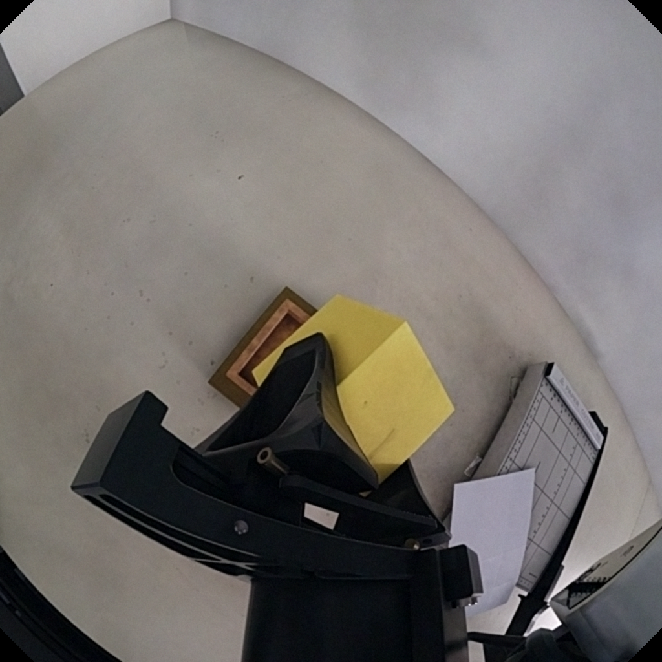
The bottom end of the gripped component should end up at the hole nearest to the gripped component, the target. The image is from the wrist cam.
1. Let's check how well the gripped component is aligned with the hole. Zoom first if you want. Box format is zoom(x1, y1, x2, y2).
zoom(220, 240, 470, 490)
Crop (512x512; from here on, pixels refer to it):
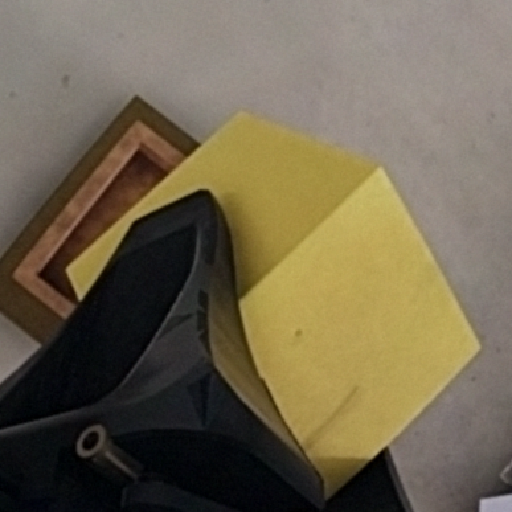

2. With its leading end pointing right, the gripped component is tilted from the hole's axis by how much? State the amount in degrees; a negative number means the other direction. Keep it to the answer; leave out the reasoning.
-12

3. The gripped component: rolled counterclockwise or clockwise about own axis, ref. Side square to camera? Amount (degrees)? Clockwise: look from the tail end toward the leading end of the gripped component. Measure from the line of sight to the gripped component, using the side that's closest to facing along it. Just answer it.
Clockwise, 4 degrees

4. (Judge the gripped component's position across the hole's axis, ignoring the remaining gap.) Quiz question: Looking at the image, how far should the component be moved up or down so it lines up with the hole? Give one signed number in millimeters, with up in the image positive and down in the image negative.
+7 mm

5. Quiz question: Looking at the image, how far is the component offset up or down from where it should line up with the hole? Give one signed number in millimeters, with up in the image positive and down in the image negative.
-7 mm

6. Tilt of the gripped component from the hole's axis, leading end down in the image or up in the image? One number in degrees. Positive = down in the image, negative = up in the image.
-28

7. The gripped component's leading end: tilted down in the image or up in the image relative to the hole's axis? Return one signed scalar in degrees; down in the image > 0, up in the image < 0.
-28

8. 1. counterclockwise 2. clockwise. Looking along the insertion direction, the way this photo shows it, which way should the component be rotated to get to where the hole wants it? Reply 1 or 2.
1

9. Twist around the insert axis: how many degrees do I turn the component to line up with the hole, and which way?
8°, counterclockwise
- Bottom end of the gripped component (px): x=220, y=265
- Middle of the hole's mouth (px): x=157, y=258
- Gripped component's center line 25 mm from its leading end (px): x=261, y=304
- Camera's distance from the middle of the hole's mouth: 21.9 cm
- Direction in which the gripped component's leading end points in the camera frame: [-0.40, -0.27, 0.88]
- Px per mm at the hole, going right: 2.9

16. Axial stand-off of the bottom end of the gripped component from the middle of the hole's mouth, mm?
Unclear from nearly end-on: probably 36 to 59 mm. A look from the side would settle it.
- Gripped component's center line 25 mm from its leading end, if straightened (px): x=244, y=253
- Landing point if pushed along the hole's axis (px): x=187, y=280
